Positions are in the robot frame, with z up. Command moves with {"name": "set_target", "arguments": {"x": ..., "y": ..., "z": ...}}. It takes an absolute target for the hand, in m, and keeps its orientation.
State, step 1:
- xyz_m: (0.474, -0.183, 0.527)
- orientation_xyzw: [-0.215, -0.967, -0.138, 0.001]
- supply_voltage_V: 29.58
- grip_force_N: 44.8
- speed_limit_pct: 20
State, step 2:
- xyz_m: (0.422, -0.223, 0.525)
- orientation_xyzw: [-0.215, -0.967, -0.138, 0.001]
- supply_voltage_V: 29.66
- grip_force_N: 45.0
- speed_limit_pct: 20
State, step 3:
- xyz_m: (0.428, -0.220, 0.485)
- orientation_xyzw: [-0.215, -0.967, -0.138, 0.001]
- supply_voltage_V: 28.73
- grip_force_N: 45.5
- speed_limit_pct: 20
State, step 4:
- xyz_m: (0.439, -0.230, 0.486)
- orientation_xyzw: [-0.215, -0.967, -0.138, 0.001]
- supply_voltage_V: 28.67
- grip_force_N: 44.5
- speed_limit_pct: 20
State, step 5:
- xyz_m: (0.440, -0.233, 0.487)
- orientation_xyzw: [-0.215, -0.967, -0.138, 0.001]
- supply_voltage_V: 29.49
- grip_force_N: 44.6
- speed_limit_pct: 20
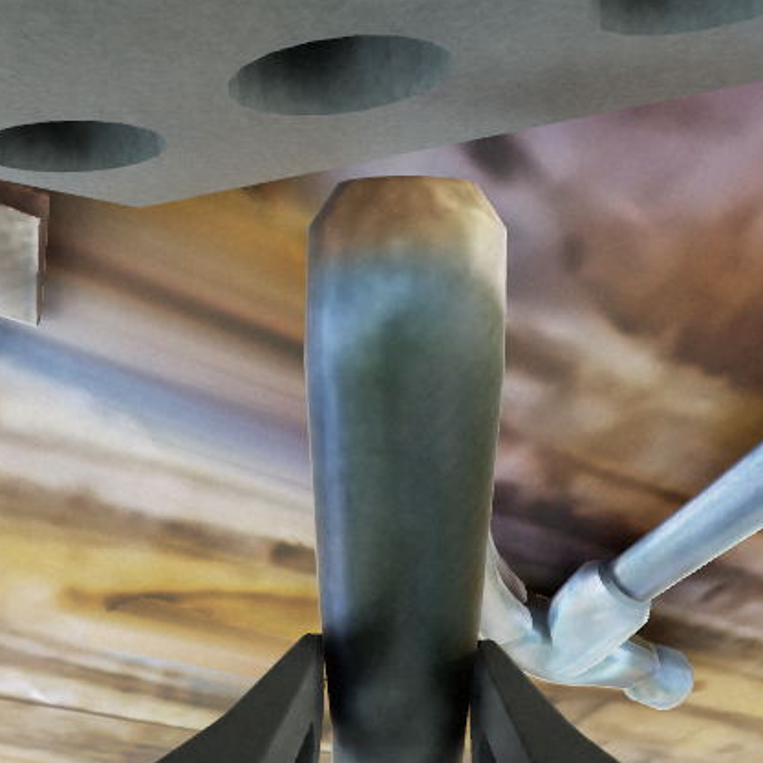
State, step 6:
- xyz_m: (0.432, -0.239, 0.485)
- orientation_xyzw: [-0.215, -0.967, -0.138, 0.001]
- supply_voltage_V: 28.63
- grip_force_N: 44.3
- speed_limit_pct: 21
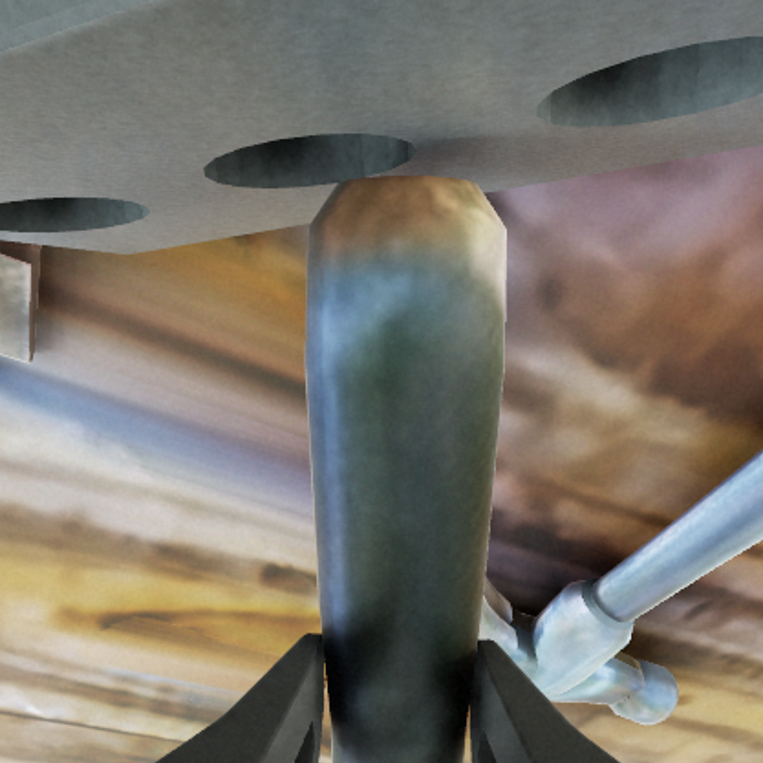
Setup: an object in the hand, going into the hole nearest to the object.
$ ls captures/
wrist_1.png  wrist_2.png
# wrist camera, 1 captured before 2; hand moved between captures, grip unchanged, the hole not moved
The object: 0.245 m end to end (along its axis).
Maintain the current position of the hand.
{"name": "set_target", "arguments": {"x": 0.432, "y": -0.239, "z": 0.485}}
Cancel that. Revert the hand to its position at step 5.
{"name": "set_target", "arguments": {"x": 0.440, "y": -0.233, "z": 0.487}}
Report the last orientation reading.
[-0.215, -0.967, -0.138, 0.001]
